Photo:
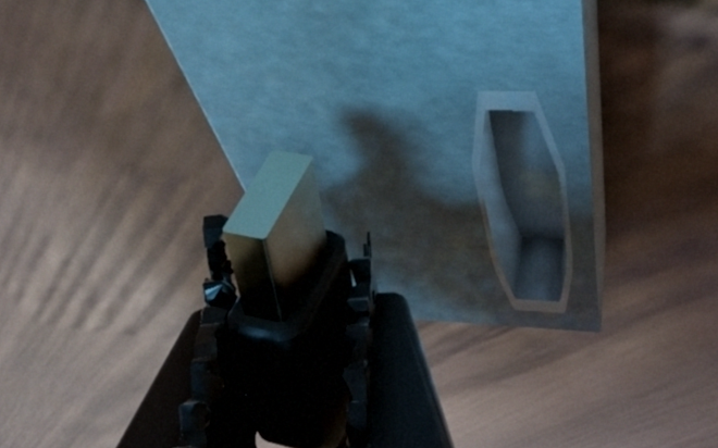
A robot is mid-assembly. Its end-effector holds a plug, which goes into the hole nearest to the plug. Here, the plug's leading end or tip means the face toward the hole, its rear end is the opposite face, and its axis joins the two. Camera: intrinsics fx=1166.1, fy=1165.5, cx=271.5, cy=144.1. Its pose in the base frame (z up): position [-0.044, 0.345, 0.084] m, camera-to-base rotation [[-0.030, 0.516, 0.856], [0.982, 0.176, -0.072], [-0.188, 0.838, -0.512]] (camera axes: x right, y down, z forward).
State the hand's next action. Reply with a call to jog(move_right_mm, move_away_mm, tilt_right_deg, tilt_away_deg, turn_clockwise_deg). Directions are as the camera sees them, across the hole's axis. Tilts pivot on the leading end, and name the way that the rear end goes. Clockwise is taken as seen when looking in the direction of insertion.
jog(20.9, 1.7, 12, 15, 0)
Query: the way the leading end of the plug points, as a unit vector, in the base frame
[0.24, 0.23, -0.94]
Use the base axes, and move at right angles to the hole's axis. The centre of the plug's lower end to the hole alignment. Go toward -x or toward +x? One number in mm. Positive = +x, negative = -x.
0
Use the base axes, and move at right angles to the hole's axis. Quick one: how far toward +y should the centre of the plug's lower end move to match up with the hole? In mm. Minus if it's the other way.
21
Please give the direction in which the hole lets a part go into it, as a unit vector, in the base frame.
[0.00, 0.00, -1.00]
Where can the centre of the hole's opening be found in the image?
(525, 217)
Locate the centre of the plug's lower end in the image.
(327, 291)
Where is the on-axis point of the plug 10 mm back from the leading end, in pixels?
(293, 358)
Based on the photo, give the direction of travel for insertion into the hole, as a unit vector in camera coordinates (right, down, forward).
[0.19, -0.84, 0.51]
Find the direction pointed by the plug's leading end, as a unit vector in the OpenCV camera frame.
[0.39, -0.63, 0.67]
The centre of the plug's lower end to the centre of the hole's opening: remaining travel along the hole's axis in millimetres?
14 mm
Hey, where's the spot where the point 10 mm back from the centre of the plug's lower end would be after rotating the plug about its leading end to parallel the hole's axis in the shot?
(312, 375)
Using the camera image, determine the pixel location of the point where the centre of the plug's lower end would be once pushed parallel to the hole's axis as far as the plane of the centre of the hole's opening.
(346, 185)
